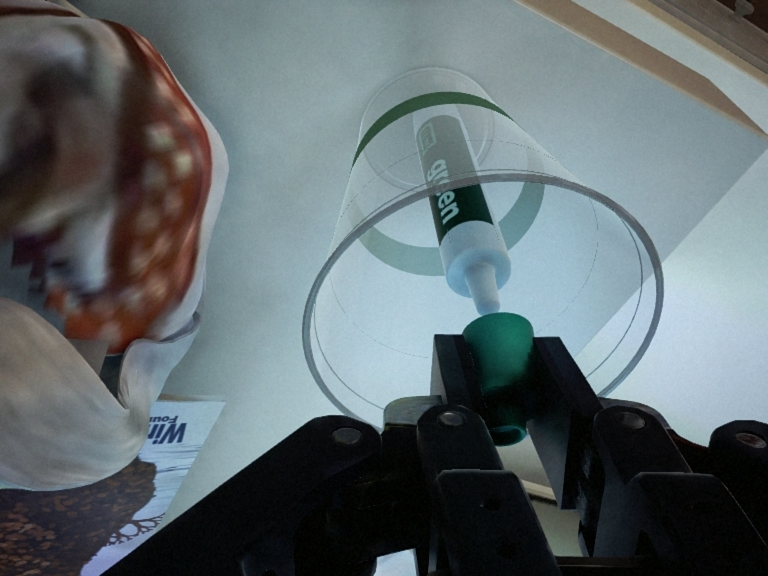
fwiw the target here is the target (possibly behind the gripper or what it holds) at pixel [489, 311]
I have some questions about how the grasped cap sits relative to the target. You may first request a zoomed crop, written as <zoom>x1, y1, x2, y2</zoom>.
<zoom>390, 250, 590, 450</zoom>
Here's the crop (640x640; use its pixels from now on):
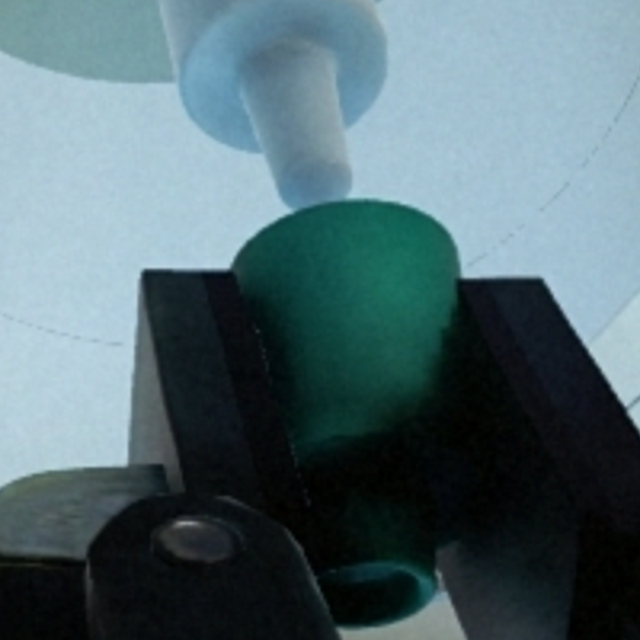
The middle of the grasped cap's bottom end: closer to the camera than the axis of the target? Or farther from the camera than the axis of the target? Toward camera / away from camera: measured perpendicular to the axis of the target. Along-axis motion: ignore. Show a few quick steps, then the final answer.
Leading end at (339, 264), target at (319, 197)
Gap along the axis ≈ 9.3 mm
Pushed straight on, it lands at (315, 183)
Its miss has a component of 14.7 px closer to the camera
Scale that way ≈ 9.44 px/mm
Offset = 14.7 / 9.44 = 1.6 mm
Answer: Closer
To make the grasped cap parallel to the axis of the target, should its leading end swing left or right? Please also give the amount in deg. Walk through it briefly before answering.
Leading end at (339, 264)
20 mm back along its center line: (355, 498)
If it were straight, that would be at (399, 462)
The difference has a component of 52.4 px left
At about 14.65 px/mm, that's 52.4 / 14.65 = 3.6 mm
Its rear end leans asin(3.6 / 20) = 10° that way, so its leading end points right
Answer: Left, 10°
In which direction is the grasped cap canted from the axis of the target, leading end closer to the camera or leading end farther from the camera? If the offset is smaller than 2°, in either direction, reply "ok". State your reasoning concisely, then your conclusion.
If it were straight, the grasped cap would be seen about 44° from end-on
It's seen about 54° from end-on
Its rear end leans 54 - 44 = 10° farther from the camera, so its leading end points closer to the camera
Answer: Closer
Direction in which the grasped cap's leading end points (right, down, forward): [0.04, -0.77, 0.63]
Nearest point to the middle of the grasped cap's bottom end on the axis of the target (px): (344, 278)
